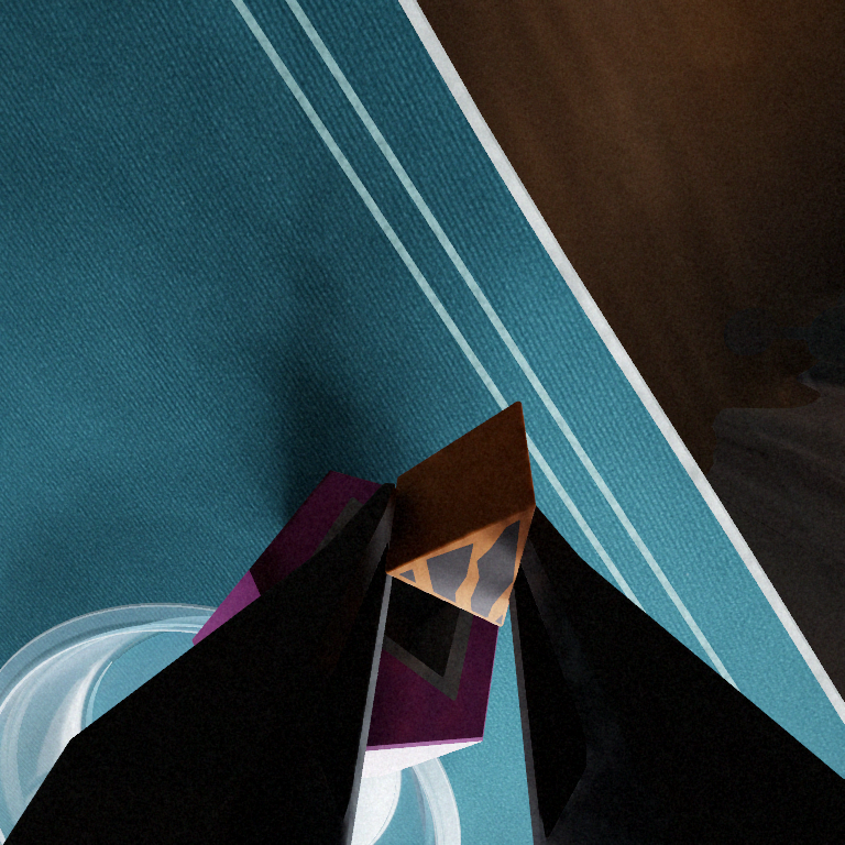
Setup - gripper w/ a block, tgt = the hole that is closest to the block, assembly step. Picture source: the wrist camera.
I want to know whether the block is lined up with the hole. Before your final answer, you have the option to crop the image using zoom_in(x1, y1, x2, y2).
zoom_in(310, 340, 770, 800)
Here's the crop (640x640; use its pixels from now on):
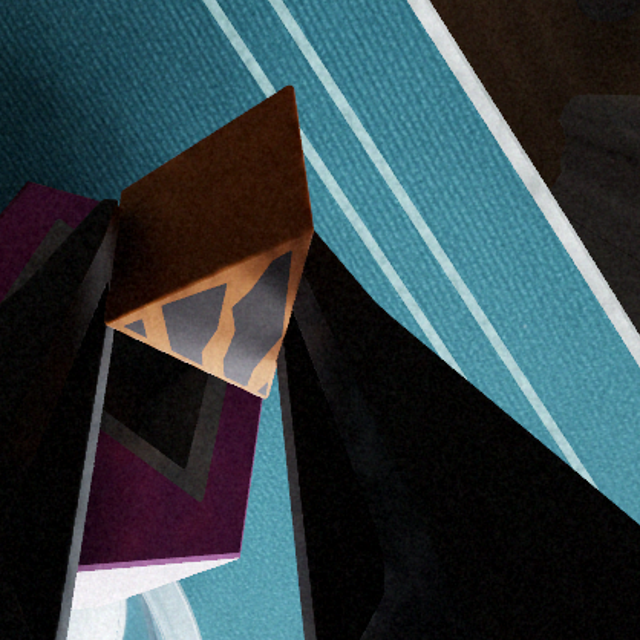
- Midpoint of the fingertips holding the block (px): (196, 228)
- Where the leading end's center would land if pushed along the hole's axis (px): (135, 338)
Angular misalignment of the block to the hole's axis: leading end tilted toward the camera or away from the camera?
Toward
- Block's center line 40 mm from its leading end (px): (372, 216)
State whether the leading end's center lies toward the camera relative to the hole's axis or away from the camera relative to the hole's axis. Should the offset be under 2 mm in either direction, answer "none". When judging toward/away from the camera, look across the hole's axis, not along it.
Away
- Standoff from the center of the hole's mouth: 20 mm
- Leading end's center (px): (191, 294)
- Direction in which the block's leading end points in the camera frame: [-0.69, 0.48, 0.55]
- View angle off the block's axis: 51°
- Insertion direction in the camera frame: [-0.57, 0.62, 0.53]
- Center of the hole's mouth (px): (123, 346)
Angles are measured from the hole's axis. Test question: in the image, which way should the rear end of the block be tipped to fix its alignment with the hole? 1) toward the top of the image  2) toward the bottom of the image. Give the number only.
1
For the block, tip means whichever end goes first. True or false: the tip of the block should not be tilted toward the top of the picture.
True
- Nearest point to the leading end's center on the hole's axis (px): (180, 303)
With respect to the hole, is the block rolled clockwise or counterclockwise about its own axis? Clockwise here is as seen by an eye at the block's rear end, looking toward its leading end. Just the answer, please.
Counterclockwise
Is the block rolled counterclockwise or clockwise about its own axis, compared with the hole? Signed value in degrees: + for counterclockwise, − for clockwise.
20
